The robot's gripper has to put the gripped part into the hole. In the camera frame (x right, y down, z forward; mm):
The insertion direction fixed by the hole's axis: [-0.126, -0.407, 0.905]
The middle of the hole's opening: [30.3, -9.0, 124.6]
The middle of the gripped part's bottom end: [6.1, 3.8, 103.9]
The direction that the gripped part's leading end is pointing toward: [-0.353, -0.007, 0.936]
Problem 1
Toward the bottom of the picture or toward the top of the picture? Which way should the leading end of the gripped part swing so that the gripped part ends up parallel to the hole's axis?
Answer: Up
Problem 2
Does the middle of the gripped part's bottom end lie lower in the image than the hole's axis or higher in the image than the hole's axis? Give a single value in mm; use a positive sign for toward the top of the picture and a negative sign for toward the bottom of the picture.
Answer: -3.2
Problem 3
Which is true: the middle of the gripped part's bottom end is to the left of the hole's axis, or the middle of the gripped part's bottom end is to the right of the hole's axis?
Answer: Left
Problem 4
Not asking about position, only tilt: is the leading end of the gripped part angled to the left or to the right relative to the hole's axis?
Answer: Left
